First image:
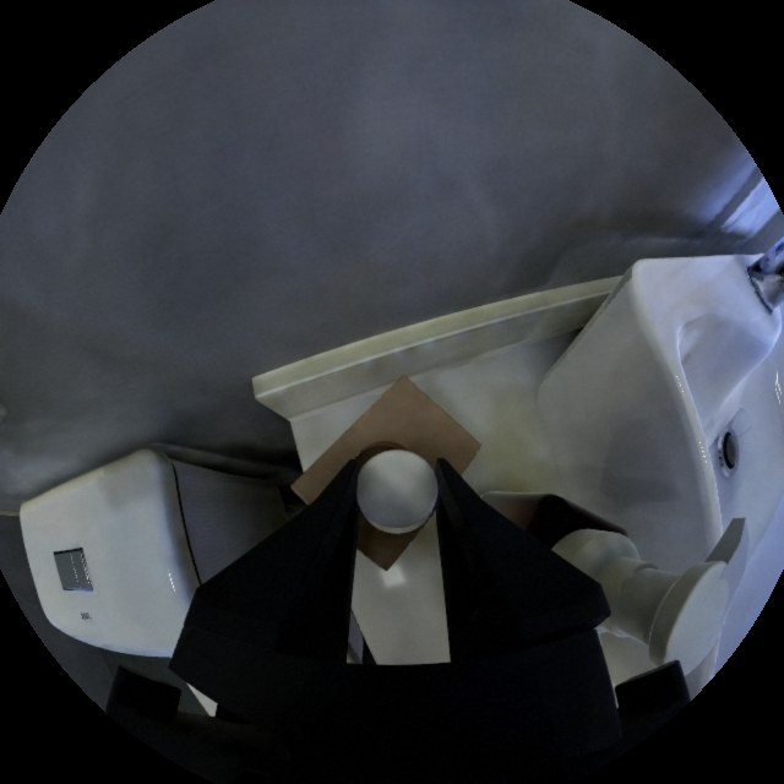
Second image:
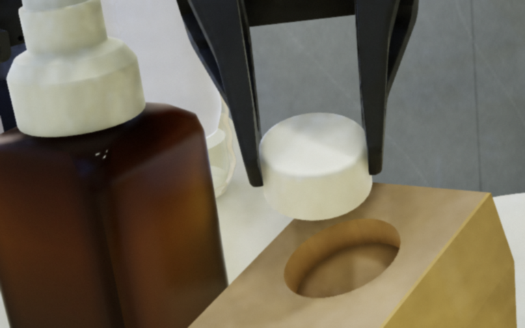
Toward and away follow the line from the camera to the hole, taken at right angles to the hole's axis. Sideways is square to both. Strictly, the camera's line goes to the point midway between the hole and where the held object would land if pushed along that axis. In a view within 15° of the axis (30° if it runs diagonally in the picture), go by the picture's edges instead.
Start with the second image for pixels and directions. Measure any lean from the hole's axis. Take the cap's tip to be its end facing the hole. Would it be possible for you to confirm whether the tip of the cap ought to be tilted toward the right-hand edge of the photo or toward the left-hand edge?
It ought to be tilted toward the right-hand edge.
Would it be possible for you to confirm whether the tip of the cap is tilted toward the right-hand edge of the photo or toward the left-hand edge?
It is tilted toward the left-hand edge.
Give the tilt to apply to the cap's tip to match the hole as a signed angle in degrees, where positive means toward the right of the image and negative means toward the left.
+14°
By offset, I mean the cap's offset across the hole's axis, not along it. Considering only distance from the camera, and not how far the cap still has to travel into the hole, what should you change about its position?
Move it closer to the camera
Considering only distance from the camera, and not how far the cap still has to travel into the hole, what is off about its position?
It is too far from the camera
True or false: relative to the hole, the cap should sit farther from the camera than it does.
False
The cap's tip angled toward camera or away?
away
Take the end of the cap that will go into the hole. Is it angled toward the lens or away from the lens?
Away from the lens
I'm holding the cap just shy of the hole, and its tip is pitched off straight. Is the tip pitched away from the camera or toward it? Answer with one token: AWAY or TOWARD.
AWAY
